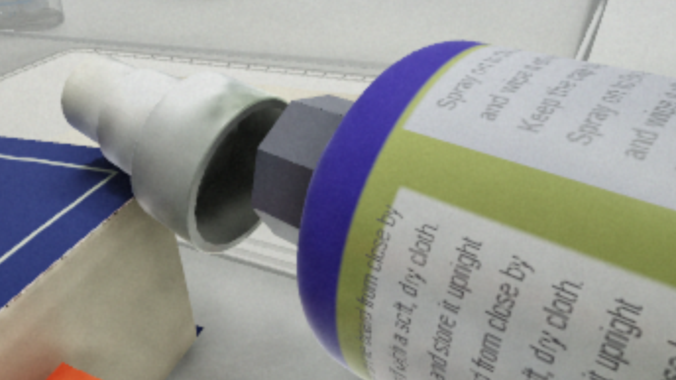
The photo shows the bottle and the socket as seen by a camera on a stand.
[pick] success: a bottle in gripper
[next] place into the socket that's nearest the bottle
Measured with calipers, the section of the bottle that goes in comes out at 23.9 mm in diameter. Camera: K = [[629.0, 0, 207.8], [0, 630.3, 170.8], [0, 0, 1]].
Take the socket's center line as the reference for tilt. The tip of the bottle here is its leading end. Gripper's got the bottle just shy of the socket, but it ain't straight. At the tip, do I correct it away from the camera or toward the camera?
Toward

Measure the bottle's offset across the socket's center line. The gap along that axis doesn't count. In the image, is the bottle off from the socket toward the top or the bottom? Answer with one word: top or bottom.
top

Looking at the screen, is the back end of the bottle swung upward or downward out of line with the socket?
upward

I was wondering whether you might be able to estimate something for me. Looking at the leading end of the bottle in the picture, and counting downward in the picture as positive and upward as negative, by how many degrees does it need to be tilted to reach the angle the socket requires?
-5°

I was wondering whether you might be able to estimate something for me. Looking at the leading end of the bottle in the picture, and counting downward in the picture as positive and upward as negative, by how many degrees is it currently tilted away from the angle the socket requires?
+5°
